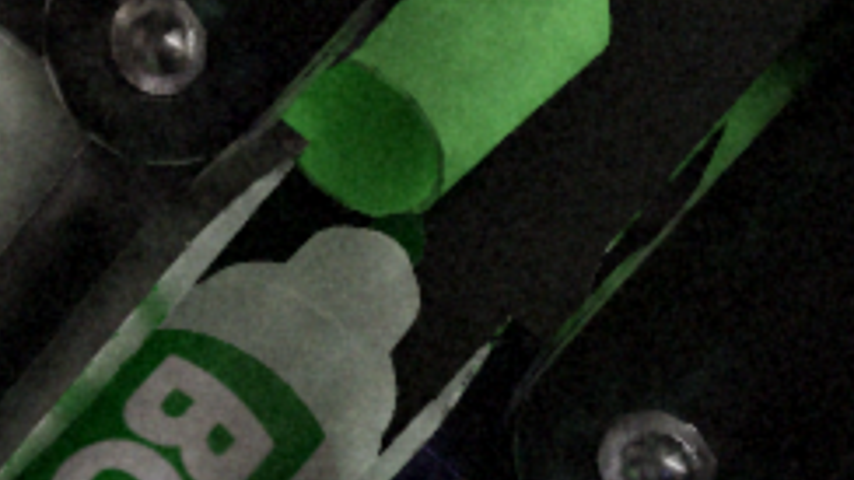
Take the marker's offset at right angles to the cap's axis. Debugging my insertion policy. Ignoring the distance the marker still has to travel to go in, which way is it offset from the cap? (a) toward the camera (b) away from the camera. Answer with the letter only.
a

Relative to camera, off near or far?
Near

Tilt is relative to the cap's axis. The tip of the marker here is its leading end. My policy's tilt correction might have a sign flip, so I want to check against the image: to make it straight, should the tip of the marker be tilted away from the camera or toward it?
The tip should be tilted toward the camera.

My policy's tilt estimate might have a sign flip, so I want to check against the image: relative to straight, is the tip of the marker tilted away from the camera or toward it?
The tip is tilted away from the camera.

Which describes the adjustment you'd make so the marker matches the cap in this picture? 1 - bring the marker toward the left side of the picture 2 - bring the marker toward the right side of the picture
1

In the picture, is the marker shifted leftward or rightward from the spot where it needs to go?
It's shifted rightward.
